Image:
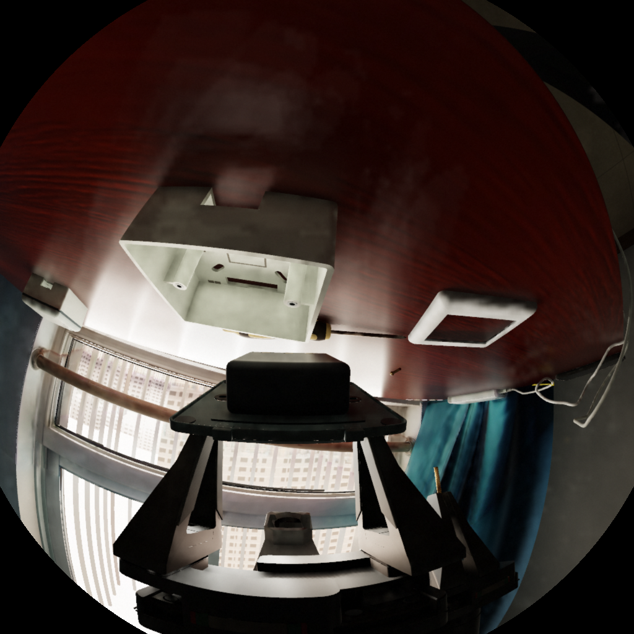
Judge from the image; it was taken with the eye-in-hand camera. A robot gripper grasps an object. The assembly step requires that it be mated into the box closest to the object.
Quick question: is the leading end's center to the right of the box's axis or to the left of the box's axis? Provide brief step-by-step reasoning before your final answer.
Leading end at (288, 356), box at (229, 303)
Gap along the axis ≈ 21.2 mm
Pushed straight in, it lands at (295, 314)
Its miss has a component of 66.7 px to the right
Scale that way ≈ 2.04 px/mm
Offset = 66.7 / 2.04 = 32.7 mm
Answer: Right
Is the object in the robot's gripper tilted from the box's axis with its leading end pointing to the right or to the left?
Left
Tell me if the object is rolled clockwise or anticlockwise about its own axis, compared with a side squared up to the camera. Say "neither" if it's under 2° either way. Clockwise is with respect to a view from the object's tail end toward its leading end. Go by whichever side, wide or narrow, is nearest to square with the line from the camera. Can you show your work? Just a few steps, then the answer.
Across its leading end, its midline runs from (239, 354) to (336, 356)
Square to the camera, that would run from (239, 354) to (336, 356)
So it's rolled about 0°
Answer: neither
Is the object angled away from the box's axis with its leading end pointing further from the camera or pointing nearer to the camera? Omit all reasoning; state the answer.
Nearer
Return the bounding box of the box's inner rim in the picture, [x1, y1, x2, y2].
[122, 243, 328, 342]
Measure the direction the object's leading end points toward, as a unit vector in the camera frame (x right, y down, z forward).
[0.02, -1.00, 0.07]
